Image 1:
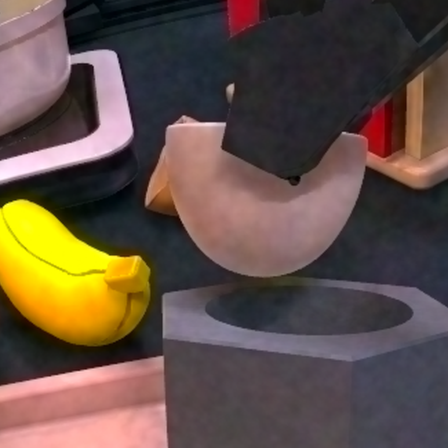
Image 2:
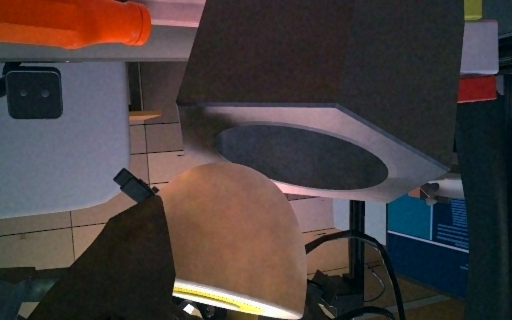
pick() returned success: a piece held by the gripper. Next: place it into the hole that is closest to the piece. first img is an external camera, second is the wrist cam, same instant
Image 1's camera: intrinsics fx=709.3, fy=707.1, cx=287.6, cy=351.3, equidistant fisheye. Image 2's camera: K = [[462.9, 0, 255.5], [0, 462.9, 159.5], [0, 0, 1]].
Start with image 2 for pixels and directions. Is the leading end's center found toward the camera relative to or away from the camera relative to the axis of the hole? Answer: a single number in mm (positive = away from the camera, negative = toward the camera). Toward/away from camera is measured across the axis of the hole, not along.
1
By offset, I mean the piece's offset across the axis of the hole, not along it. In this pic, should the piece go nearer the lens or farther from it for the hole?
Nearer
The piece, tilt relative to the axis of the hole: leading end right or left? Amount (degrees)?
0 degrees
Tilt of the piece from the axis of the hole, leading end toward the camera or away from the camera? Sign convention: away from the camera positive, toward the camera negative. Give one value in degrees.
4
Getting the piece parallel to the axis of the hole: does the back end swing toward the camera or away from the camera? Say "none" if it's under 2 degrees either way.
away
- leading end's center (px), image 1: [258, 275]
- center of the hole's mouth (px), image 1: [309, 306]
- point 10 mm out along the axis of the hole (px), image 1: [310, 255]
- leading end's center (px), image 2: [238, 169]
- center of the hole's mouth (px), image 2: [298, 162]
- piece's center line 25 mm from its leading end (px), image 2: [211, 279]
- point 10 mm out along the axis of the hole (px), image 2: [290, 204]
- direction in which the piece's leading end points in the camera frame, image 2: [0.21, -0.91, 0.37]
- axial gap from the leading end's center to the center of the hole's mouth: 4 mm
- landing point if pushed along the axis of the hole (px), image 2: [243, 151]
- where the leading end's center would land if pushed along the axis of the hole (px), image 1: [258, 296]
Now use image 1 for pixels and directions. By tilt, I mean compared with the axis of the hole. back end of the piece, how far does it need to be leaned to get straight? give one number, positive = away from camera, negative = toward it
-3°
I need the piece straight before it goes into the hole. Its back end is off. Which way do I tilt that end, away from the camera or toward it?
Toward the camera.
